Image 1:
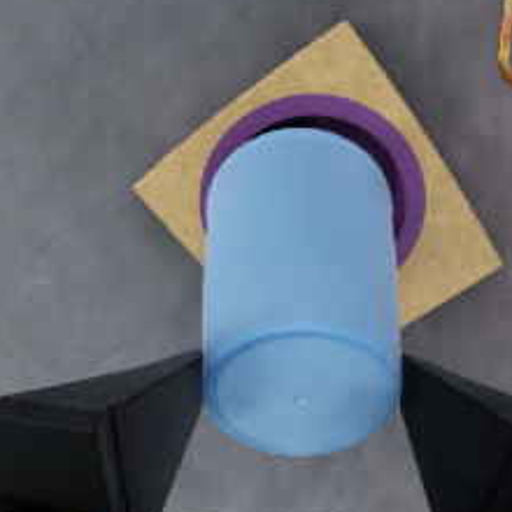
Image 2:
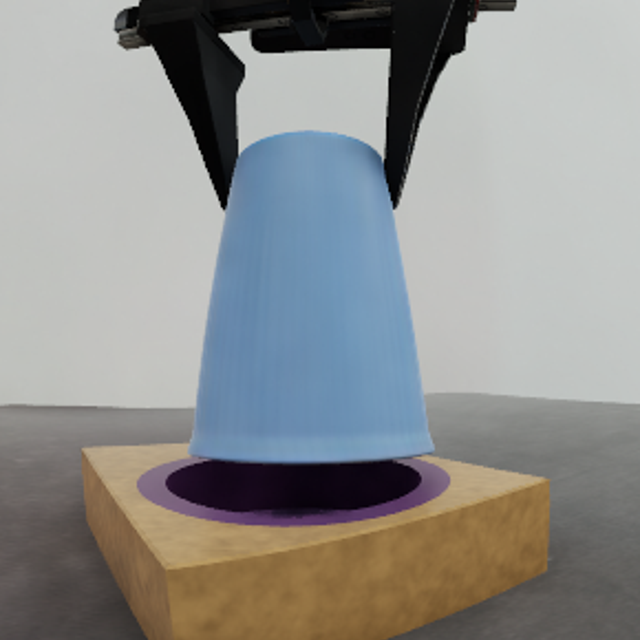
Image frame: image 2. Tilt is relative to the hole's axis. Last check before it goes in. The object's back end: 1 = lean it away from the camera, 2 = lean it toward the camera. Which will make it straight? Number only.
2
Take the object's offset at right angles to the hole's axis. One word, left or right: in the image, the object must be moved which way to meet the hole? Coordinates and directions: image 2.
left
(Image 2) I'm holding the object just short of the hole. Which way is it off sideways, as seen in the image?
Right.
